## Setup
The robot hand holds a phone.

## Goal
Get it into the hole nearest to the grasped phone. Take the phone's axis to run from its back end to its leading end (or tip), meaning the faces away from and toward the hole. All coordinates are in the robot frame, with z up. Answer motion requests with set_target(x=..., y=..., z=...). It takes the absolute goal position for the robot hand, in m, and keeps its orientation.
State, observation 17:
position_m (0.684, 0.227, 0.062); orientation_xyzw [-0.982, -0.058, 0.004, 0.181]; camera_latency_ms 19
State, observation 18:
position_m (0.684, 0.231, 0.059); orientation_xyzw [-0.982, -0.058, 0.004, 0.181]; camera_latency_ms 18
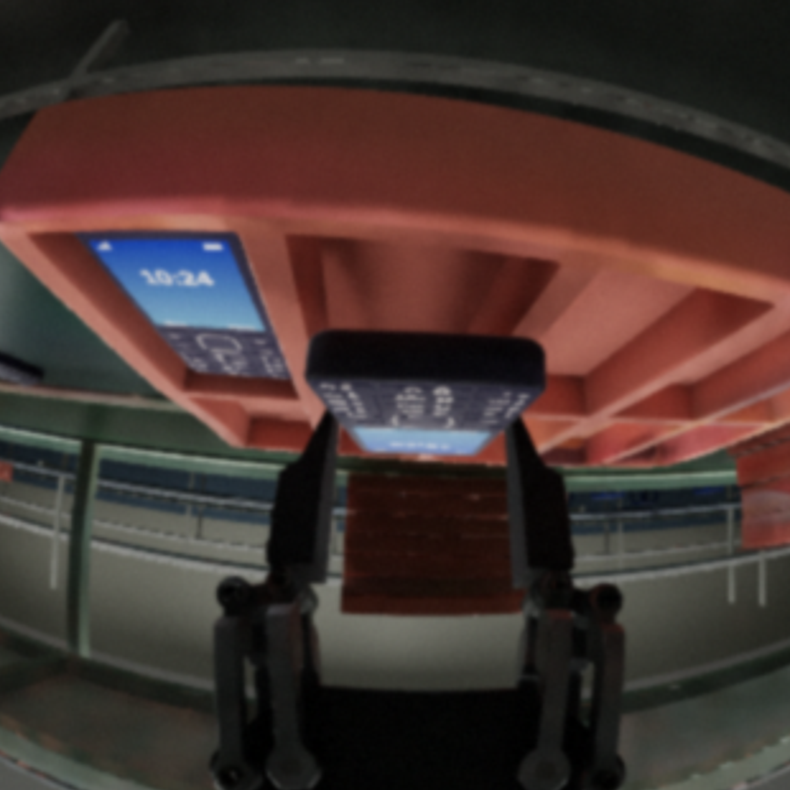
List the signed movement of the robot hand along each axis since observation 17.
(0.000, 0.004, -0.003)
